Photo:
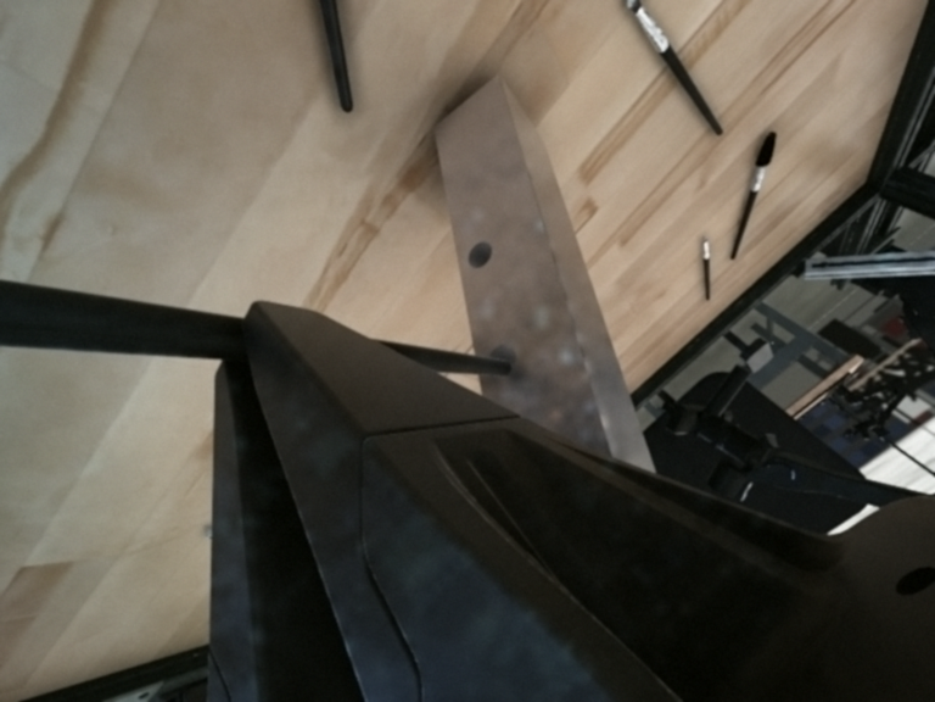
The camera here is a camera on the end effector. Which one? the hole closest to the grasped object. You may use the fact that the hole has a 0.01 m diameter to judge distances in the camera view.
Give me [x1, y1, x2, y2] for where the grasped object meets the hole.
[430, 290, 560, 420]
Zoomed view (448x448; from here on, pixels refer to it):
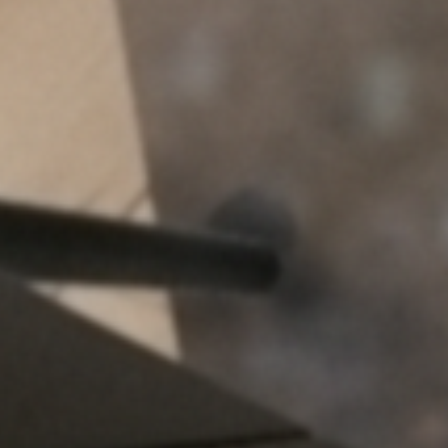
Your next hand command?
Tilt the grasped object's tail end 8.0 degrees toward the top of the picture and 5.2 degrees to the far side, pivoting on its leading end. Shift the grasped object 4 mm to the far side. Then push it straight in.
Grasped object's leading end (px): [269, 269]
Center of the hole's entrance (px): [248, 241]
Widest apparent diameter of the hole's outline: 111 px
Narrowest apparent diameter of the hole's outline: 92 px
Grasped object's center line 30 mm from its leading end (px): [65, 248]
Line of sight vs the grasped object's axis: 28.6 degrees
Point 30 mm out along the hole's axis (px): [38, 148]
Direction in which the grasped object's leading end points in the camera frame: [0.56, 0.09, 0.82]
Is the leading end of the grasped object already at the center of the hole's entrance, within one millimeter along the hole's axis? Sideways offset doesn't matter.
Yes
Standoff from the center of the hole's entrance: 1 mm
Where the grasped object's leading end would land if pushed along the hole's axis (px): [272, 271]
